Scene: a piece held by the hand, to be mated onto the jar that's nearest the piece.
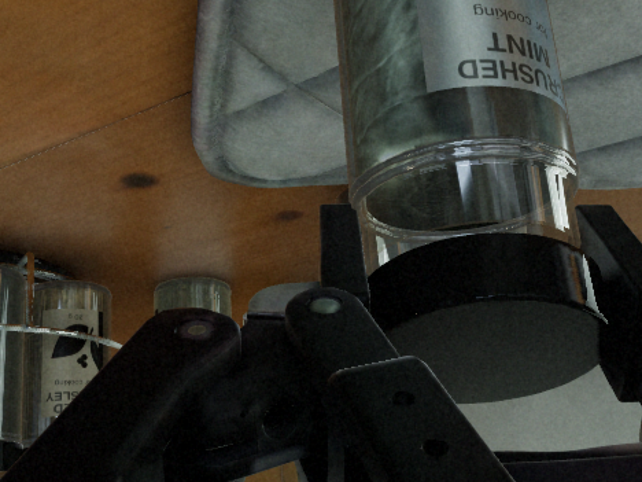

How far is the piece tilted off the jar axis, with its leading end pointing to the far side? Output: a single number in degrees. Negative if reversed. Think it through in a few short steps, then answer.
If it were straight, the piece would be seen about 75° from end-on
It's seen about 62° from end-on
Its tail end leans 75 - 62 = 13° to the near side, so its leading end points to the far side
Answer: 13
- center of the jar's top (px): [471, 259]
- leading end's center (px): [477, 297]
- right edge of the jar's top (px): [581, 245]
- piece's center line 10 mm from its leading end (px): [483, 346]
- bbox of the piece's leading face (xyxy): [355, 231, 601, 349]
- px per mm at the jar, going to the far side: 1.6
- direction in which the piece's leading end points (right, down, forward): [-0.04, -0.84, 0.54]
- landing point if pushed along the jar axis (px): [472, 260]
